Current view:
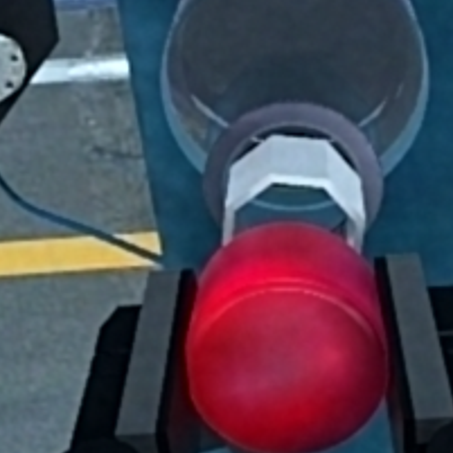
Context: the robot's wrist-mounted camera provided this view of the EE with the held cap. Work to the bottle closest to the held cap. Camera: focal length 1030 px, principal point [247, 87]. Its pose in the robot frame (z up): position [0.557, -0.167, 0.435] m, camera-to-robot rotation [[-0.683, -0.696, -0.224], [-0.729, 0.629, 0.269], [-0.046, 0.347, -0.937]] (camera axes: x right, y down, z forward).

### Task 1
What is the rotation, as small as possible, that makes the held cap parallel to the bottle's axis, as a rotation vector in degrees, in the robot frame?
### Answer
[-3, -4, 0]
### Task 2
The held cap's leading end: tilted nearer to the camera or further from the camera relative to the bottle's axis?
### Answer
Further
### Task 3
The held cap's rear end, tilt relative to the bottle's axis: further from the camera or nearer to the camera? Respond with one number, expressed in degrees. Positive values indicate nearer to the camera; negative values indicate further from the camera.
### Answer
+5.1
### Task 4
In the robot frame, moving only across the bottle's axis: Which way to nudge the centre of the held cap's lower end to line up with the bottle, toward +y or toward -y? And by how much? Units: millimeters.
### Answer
6.4 mm -y
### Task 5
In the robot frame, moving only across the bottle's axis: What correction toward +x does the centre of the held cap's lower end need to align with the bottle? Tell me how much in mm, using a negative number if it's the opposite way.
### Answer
+6.2
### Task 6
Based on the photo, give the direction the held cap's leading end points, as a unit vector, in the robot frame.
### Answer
[-0.07, 0.05, -1.00]
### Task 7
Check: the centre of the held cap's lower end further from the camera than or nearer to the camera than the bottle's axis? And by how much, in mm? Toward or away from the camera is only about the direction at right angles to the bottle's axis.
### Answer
8.9 mm further
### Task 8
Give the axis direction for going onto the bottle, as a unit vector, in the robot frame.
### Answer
[0.00, 0.00, -1.00]
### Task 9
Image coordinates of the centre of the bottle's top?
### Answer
[292, 239]
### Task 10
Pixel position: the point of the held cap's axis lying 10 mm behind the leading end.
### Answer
[287, 340]
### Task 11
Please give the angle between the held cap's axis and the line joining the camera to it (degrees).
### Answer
27.4
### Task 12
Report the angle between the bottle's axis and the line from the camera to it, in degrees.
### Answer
28.7
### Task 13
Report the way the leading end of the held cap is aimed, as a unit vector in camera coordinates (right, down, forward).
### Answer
[0.05, -0.26, 0.96]
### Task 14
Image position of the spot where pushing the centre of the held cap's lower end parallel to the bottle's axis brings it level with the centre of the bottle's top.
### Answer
[288, 286]
